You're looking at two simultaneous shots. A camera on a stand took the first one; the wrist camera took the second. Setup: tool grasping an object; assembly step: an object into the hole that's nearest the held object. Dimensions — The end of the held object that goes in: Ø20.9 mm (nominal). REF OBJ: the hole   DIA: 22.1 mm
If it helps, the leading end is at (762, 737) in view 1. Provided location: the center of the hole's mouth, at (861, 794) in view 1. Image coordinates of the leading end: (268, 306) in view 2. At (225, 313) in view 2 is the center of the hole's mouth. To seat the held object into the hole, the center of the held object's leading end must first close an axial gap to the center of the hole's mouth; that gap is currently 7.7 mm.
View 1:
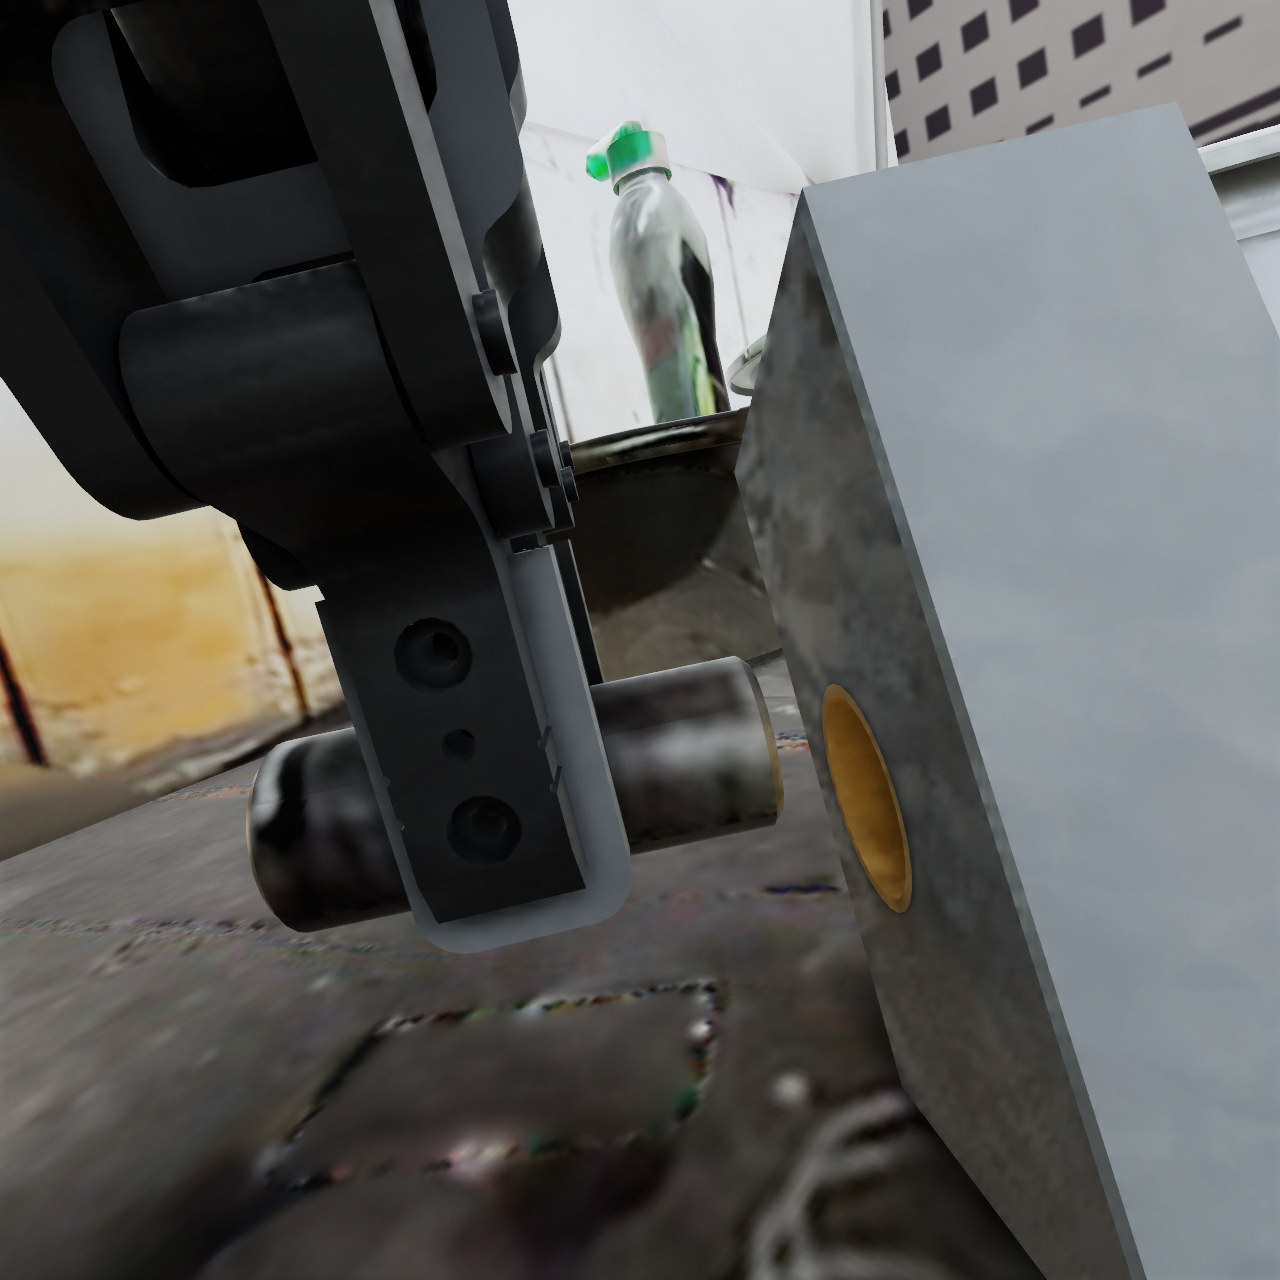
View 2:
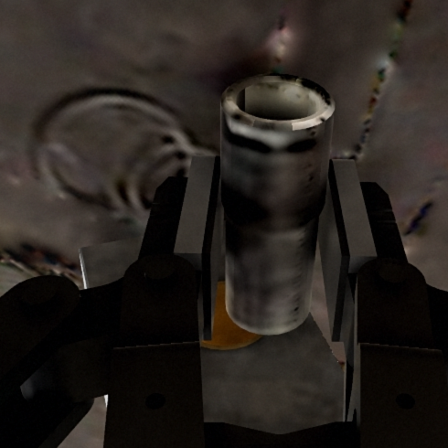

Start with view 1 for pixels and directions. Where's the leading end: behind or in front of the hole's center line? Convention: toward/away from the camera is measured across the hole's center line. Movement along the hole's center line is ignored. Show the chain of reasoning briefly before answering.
View 1: leading end at (762, 737), hole at (861, 794)
View 2: leading end at (268, 306), hole at (225, 313)
Let g be the gap along the axis, d the offset away from view 1's camera, and s the offset downward in view 1
s ≈ -8.9 mm
In view 1 it looks 9.3 mm out along the axis: 0.97 g + 0.24 d + 0.01 s = 9.3
In view 2 it looks 10.5 mm across the axis (right is positive): 0.95 d - 0.32 s = 10.5
Solving: g = 7.7 mm, d = 8.1 mm
Final answer: Behind
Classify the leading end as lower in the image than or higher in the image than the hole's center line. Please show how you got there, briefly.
Leading end at (762, 737), hole at (861, 794)
Gap along the axis ≈ 7.7 mm
Pushed straight in, it lands at (823, 722)
Its miss has a component of 78.4 px toward the top of the picture
Scale that way ≈ 8.81 px/mm
Offset = 78.4 / 8.81 = 8.9 mm
Final answer: Higher
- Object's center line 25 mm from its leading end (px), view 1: (563, 778)
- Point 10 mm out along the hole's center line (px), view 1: (772, 815)
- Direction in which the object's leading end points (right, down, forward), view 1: [0.98, -0.20, 0.01]
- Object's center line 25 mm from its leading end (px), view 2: (271, 227)
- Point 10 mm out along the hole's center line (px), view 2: (225, 284)
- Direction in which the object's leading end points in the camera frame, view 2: [-0.07, 0.82, 0.56]
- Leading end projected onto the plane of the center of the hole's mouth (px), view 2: (267, 328)
